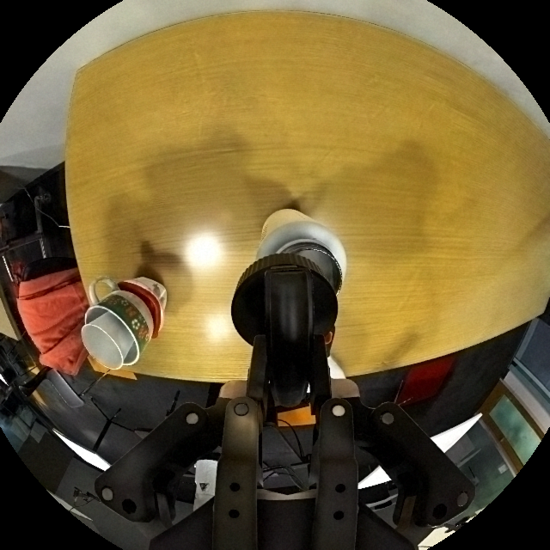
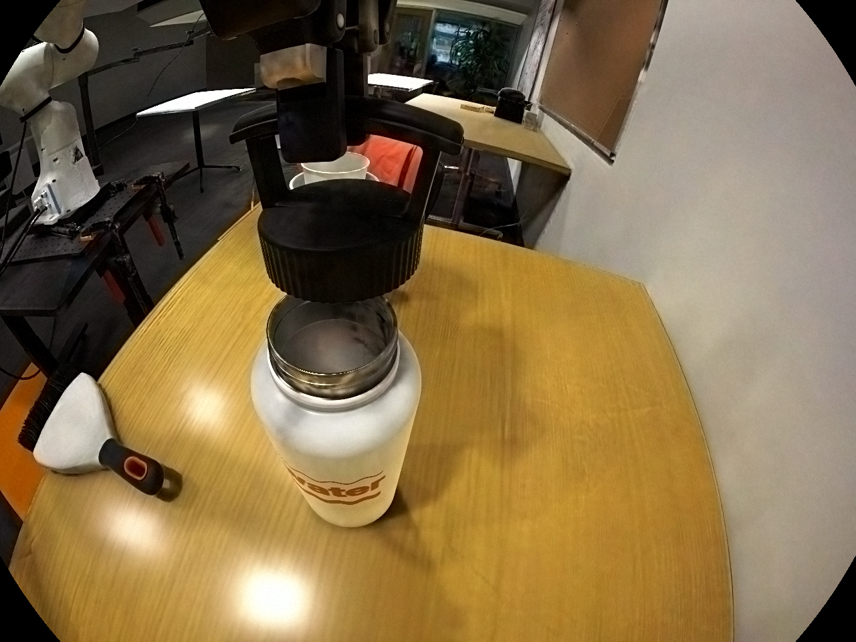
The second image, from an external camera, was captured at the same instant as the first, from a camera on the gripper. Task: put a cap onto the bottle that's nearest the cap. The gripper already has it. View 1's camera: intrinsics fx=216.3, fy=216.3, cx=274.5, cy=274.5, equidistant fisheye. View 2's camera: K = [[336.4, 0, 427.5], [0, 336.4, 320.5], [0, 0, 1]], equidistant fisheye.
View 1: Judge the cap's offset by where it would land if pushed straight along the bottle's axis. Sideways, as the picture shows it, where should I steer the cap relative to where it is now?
Further right

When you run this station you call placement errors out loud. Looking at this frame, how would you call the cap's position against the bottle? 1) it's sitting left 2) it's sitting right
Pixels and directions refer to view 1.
1

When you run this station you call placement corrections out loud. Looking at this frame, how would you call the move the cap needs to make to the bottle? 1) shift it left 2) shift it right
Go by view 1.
2

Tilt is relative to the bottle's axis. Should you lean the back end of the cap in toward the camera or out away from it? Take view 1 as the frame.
toward
